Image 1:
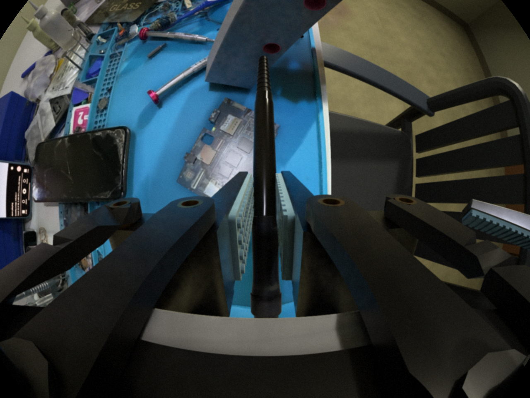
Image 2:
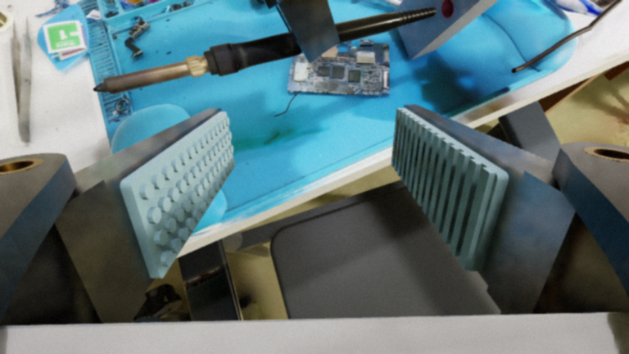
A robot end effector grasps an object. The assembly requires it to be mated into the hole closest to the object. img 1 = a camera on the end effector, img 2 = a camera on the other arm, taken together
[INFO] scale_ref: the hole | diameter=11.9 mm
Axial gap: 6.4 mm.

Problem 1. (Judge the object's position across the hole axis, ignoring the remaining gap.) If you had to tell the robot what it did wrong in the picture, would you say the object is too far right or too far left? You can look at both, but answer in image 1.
I'd say it's too far left.

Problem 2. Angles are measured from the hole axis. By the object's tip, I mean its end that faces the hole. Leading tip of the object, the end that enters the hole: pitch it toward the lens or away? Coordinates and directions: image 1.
Toward the lens

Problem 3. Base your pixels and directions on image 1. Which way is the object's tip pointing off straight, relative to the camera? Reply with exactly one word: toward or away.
away

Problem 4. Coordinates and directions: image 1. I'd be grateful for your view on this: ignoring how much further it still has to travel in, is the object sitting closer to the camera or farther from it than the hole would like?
farther

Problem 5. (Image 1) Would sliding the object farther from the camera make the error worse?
Yes

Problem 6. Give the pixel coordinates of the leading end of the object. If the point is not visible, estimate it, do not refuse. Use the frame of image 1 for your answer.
(263, 57)

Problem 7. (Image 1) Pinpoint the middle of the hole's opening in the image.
(271, 48)

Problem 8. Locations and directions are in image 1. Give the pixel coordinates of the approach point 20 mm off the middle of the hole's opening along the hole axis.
(272, 69)

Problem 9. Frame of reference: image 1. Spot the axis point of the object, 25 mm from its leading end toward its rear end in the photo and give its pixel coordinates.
(263, 82)

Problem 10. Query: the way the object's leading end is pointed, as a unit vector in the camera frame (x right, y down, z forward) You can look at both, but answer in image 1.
[-0.01, -0.99, 0.15]

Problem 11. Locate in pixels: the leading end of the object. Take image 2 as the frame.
(433, 11)

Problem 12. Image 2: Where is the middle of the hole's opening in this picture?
(447, 8)

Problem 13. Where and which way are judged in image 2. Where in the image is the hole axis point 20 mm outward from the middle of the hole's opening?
(424, 17)

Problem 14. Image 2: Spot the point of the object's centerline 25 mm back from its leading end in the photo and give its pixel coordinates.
(406, 17)

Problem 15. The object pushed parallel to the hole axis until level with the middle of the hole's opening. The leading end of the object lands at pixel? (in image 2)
(440, 8)

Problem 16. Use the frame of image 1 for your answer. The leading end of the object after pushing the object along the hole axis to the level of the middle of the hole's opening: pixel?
(263, 51)
